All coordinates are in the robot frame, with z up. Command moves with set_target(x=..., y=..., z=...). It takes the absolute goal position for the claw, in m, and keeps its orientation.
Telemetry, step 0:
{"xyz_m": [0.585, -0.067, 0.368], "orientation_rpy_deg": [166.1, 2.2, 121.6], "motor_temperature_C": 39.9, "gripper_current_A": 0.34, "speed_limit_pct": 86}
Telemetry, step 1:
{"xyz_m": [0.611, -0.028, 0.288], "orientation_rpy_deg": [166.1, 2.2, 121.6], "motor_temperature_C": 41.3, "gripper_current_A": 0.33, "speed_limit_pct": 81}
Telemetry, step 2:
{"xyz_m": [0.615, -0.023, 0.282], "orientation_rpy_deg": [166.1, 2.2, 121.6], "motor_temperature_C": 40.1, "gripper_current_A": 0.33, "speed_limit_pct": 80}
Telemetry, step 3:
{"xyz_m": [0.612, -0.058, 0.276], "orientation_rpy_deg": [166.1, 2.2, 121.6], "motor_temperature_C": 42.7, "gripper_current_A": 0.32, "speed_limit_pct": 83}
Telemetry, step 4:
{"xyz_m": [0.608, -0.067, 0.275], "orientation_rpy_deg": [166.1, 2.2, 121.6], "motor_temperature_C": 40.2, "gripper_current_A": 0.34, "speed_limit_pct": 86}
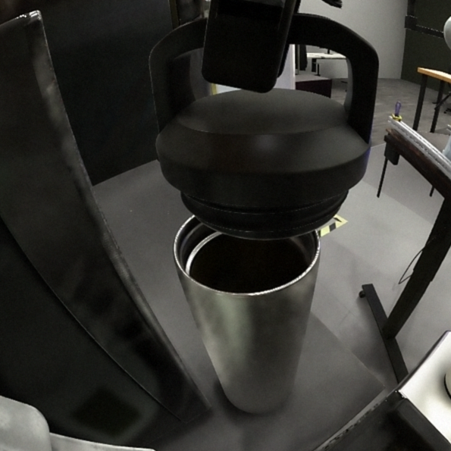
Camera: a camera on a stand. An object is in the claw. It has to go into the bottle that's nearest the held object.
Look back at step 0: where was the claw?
[0.585, -0.067, 0.368]
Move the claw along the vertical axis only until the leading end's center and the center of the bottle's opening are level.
set_target(x=0.608, y=-0.067, z=0.245)
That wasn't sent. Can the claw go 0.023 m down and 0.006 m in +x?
set_target(x=0.614, y=-0.067, z=0.252)
